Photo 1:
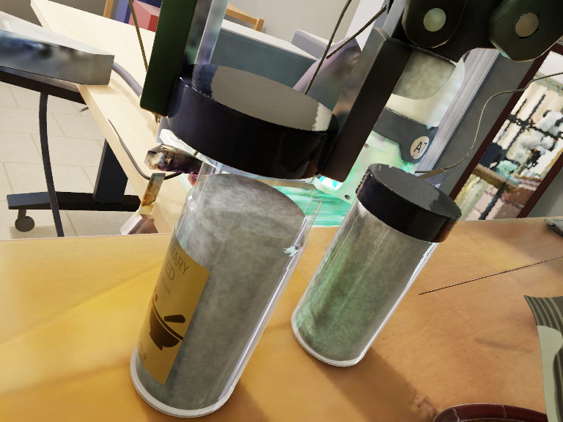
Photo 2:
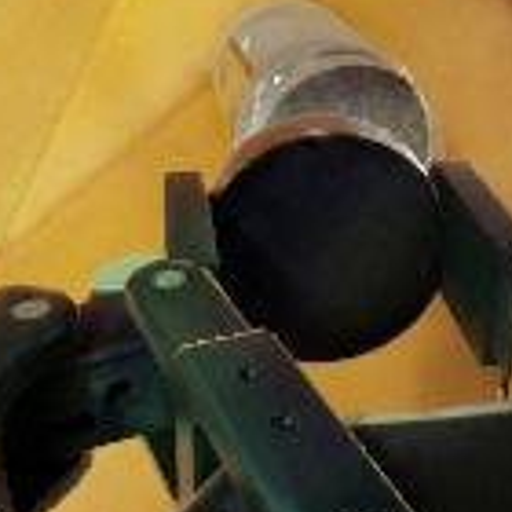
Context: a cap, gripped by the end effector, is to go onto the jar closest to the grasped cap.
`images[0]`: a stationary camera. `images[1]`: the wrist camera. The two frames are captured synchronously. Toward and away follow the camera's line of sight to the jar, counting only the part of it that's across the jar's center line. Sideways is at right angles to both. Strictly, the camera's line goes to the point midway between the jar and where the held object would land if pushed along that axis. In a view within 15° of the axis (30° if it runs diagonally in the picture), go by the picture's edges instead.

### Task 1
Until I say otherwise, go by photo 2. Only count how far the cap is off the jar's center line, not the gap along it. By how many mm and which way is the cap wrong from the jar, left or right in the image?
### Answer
12 mm left
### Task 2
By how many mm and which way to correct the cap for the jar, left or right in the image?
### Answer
12 mm right
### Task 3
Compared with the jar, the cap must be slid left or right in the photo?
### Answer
Right
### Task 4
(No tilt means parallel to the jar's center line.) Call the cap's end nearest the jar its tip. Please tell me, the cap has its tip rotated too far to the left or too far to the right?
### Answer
Too far to the right.
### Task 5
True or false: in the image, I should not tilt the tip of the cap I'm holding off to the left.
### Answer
False
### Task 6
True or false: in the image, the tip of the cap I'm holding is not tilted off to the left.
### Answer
True
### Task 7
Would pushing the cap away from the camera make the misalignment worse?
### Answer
Yes
